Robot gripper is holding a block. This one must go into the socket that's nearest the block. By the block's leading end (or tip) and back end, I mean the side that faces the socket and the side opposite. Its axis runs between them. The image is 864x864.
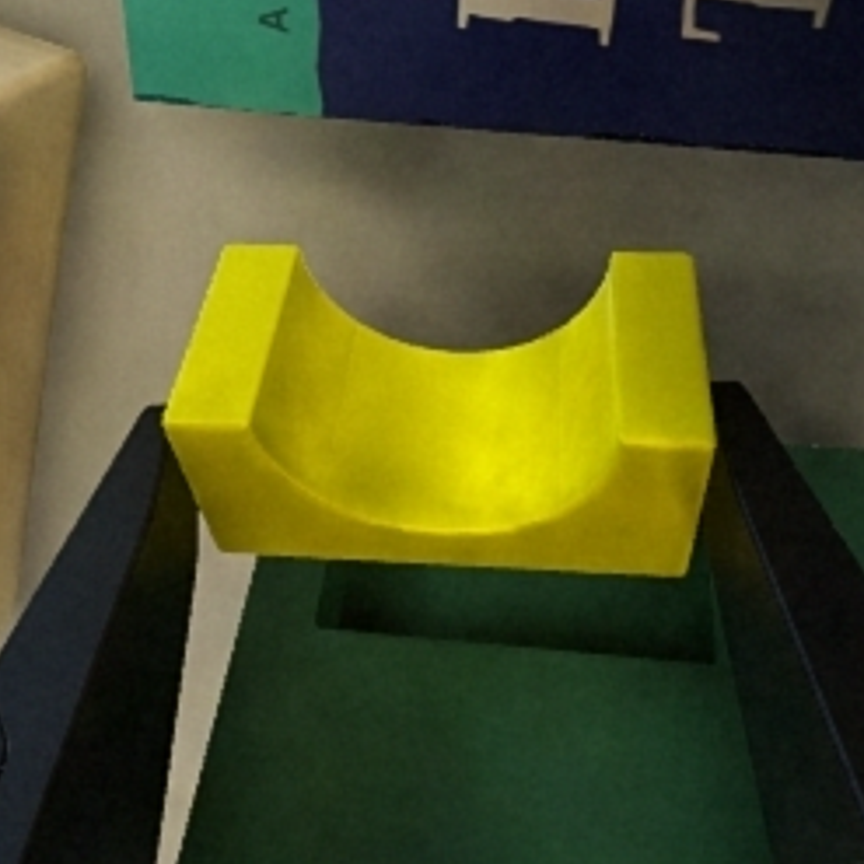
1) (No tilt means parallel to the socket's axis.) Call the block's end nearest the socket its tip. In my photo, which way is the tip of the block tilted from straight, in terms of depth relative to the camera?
Toward the camera
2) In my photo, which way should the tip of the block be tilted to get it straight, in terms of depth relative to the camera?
Away from the camera
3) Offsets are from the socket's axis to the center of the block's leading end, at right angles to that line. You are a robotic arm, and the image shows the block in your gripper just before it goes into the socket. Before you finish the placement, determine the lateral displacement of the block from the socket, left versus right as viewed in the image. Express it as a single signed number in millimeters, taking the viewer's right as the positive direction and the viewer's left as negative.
-9.9 mm
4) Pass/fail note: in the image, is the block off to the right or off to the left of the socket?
Off to the left
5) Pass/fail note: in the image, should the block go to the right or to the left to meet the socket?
To the right
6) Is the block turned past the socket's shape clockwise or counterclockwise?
counterclockwise
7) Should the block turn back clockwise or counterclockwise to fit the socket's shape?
clockwise
